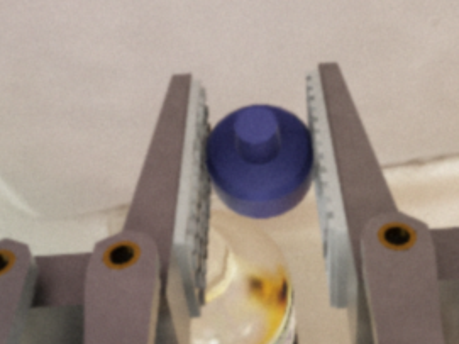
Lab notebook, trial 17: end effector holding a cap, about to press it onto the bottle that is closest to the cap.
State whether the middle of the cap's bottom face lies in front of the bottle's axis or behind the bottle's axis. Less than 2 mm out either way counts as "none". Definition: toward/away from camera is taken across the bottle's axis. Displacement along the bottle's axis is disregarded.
Behind
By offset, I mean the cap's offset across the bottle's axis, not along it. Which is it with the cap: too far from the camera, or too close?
Too far from the camera, 5 mm.
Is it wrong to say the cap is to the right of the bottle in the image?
No
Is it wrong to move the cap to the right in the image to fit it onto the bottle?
Yes
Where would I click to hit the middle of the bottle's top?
x=190, y=255
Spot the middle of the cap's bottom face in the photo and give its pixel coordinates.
x=262, y=170
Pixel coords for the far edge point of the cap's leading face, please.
x=245, y=127
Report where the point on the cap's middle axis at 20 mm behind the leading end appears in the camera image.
x=256, y=129
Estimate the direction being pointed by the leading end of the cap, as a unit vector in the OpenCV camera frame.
[0.06, 0.47, 0.88]
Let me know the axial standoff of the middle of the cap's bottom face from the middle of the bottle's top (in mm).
28 mm
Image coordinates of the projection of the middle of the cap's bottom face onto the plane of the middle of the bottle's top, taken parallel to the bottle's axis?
x=268, y=210
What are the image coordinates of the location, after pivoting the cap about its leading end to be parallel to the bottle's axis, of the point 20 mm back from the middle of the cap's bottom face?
x=255, y=131
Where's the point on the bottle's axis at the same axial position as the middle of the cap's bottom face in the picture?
x=171, y=220
